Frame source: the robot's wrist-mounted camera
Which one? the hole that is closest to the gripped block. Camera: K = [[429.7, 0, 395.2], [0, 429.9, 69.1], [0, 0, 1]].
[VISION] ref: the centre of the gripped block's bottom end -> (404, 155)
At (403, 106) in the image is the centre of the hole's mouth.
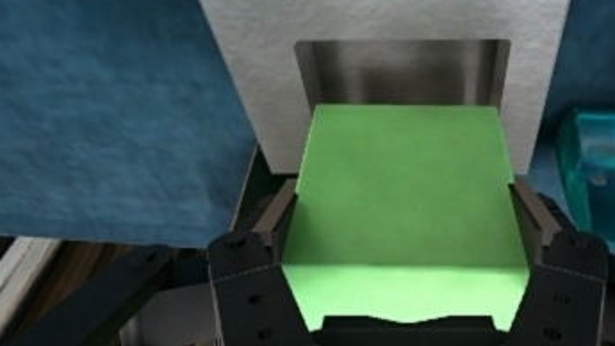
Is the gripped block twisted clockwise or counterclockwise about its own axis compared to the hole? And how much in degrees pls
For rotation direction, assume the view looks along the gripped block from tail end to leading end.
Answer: clockwise, 2 degrees

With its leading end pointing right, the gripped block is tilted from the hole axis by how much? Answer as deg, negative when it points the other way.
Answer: 0

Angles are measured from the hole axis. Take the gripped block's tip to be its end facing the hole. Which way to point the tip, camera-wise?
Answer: Toward the camera.

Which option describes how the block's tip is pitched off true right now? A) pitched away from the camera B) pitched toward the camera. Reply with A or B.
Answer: A

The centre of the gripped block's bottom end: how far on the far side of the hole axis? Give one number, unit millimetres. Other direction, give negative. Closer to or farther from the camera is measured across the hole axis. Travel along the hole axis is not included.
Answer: 26.7

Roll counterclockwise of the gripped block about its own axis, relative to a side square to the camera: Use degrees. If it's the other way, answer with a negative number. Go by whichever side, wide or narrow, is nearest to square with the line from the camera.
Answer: 2
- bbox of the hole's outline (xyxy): [290, 36, 511, 157]
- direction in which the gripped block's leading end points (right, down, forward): [0.05, -0.60, 0.80]
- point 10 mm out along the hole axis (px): (402, 125)
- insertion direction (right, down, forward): [0.05, -0.66, 0.75]
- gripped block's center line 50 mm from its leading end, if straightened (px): (400, 273)
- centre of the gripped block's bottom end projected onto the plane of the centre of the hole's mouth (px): (405, 148)
